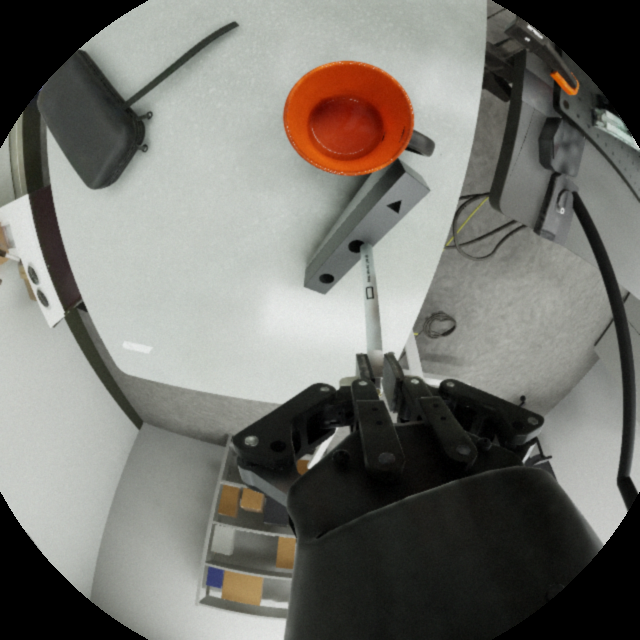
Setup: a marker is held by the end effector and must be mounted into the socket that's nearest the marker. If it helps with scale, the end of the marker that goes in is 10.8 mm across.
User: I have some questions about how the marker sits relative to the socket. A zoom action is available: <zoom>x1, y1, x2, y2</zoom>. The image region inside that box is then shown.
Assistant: <zoom>320, 200, 420, 300</zoom>
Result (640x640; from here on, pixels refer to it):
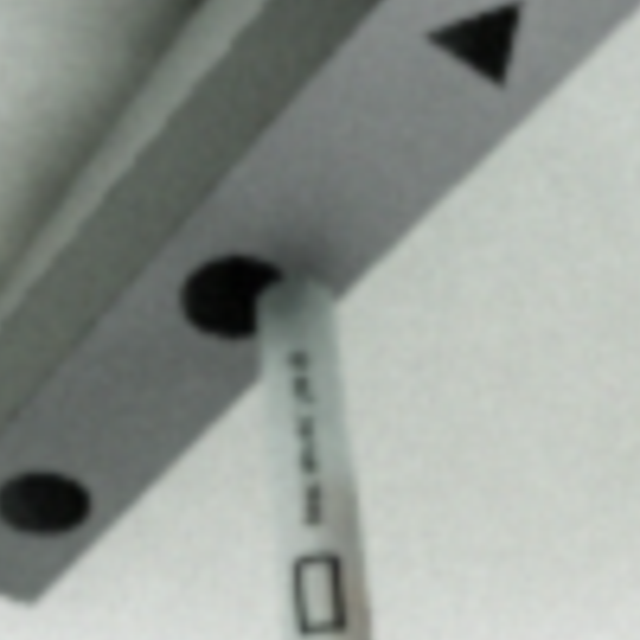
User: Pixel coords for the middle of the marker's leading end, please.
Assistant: (294, 301)
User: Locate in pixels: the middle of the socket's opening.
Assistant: (235, 298)
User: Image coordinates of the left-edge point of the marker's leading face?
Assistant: (255, 304)
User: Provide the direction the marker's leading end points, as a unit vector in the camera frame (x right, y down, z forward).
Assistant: [0.04, -0.87, 0.49]
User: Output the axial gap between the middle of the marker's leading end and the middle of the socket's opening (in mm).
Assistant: 4.9 mm
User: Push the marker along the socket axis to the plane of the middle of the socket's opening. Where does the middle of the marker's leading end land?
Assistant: (291, 278)
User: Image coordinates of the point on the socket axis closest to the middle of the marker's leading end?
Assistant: (237, 321)
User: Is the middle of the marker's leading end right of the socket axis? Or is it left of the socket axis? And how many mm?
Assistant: right, 8.1 mm
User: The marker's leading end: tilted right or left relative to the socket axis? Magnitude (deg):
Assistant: 0 degrees
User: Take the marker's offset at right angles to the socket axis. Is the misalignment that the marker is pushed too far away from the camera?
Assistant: No
